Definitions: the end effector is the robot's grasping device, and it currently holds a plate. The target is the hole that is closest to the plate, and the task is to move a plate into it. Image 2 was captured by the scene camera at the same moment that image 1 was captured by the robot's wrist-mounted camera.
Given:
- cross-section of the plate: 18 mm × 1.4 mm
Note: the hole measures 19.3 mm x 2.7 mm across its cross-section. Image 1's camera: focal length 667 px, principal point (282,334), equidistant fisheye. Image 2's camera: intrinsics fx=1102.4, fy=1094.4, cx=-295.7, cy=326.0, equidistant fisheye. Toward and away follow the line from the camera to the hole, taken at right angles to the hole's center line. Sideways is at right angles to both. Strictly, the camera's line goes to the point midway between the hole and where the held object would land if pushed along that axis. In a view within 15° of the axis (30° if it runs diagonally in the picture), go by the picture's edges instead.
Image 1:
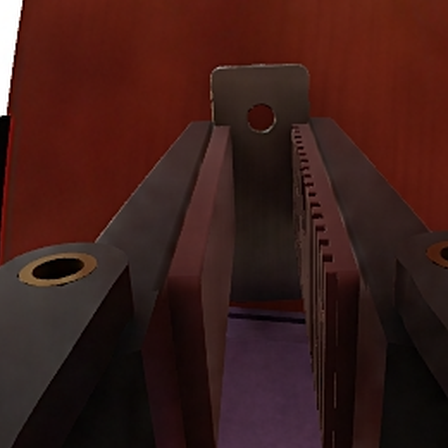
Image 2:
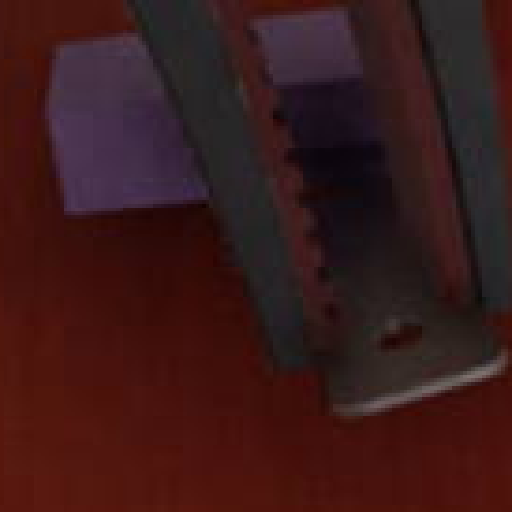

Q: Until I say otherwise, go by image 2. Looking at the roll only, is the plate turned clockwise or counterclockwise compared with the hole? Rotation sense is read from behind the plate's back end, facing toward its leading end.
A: Counterclockwise
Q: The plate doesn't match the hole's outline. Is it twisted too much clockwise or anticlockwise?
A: anticlockwise
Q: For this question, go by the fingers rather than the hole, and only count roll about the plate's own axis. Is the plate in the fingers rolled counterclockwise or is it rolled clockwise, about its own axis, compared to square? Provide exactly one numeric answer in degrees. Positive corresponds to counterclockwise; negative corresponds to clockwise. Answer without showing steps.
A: 2
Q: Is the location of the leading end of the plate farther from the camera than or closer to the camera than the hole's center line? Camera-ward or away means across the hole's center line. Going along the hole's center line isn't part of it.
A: Farther
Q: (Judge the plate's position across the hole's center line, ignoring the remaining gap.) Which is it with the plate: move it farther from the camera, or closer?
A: Move it closer to the camera, 5.1 mm.
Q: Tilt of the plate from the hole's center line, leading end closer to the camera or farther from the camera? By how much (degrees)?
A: 4° farther
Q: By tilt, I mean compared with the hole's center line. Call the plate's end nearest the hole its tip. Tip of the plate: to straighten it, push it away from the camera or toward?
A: Toward
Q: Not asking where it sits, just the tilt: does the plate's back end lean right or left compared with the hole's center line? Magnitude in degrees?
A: 3° right
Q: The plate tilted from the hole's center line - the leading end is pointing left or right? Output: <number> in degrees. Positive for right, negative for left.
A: -3
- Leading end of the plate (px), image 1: (267,300)
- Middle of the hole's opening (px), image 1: (270,318)
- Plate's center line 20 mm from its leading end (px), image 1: (264,208)
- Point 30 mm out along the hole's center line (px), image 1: (273,170)
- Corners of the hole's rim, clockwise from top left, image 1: (225,312), (318,320), (317,325), (222,317)
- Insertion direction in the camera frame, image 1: [-0.02, 0.91, 0.42]
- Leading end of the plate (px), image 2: (333,197)
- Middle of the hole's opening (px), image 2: (318,157)
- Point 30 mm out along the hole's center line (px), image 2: (358,276)
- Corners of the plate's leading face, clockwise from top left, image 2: (270,213), (393,172), (396,181), (273,222)
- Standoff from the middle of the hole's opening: 1.9 mm
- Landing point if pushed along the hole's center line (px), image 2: (331,191)
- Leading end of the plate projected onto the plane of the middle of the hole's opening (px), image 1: (267,308)
